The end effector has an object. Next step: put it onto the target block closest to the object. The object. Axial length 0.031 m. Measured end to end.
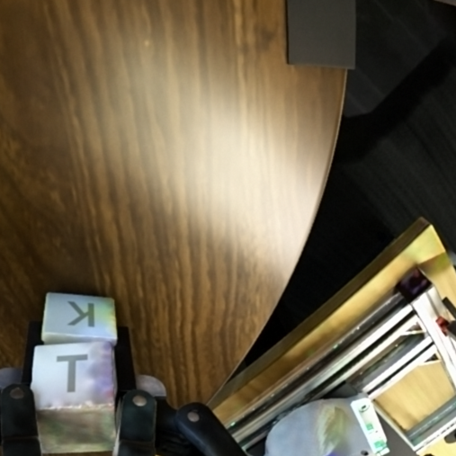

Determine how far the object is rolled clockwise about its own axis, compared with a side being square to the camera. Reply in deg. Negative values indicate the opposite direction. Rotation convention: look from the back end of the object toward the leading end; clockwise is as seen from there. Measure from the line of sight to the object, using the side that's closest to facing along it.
-7
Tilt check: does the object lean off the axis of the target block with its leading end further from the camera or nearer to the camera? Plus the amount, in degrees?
Nearer, 4 degrees
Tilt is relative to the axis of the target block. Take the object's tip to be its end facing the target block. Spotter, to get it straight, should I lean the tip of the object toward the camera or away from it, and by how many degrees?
Away from the camera, 4°
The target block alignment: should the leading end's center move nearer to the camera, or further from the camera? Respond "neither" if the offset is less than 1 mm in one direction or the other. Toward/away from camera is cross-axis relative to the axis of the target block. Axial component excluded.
neither
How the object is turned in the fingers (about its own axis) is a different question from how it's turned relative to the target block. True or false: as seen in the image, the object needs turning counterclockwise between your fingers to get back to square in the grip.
False
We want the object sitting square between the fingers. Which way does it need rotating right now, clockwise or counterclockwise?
It needs rotating clockwise, by 10°.
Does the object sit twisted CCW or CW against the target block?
It sits twisted 10° CCW.
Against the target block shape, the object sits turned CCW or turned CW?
CCW
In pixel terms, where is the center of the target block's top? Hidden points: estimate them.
(76, 363)
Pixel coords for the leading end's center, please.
(76, 368)
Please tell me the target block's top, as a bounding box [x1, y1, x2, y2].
[39, 332, 117, 390]
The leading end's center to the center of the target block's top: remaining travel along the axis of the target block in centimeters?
0.30 cm
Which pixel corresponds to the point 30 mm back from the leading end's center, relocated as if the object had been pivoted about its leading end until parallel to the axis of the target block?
(75, 426)
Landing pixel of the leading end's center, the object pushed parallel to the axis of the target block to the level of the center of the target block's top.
(76, 363)
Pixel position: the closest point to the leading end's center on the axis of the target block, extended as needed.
(76, 368)
